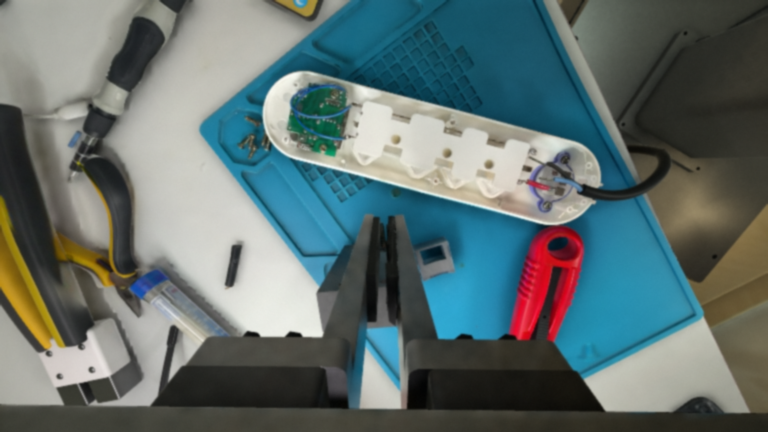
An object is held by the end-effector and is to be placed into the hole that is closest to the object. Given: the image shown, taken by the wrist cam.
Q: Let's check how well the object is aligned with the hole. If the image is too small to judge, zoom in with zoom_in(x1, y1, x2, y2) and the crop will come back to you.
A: zoom_in(350, 190, 460, 300)
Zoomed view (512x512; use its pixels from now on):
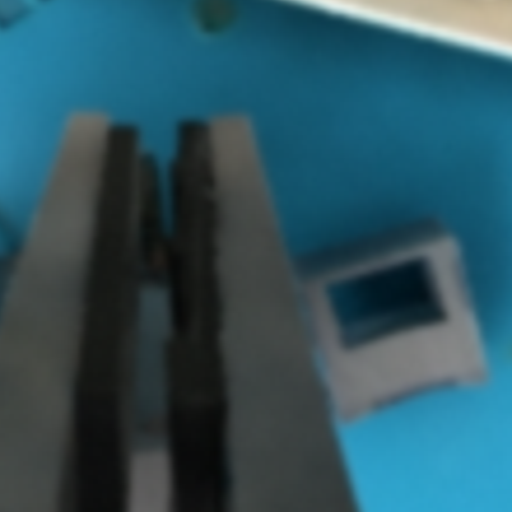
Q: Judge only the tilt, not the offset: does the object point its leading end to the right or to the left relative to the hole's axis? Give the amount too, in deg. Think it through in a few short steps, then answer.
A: Leading end at [160, 286]
10 mm back along its center line: [149, 192]
If it were straight, that would be at [149, 192]
The difference has a component of 0.3 px to the right
At about 9.93 px/mm, that's 0.3 / 9.93 = 0.0 mm
Its back end leans asin(0.0 / 10) = 0° that way
Answer: 0°
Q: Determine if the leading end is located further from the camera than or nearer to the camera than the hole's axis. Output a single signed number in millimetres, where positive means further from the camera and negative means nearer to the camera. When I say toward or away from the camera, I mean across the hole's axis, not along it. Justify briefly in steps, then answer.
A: Leading end at [160, 286], hole at [171, 423]
Gap along the axis ≈ 15.8 mm
Pushed straight in, it lands at [176, 430]
Its miss has a component of 7.8 px nearer to the camera
Scale that way ≈ 4.02 px/mm
Offset = 7.8 / 4.02 = 1.9 mm
Answer: -1.9
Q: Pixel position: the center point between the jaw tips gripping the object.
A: [159, 208]
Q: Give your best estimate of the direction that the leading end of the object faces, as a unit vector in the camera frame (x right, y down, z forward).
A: [0.11, 0.98, 0.19]
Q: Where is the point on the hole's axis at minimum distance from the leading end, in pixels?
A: [155, 281]
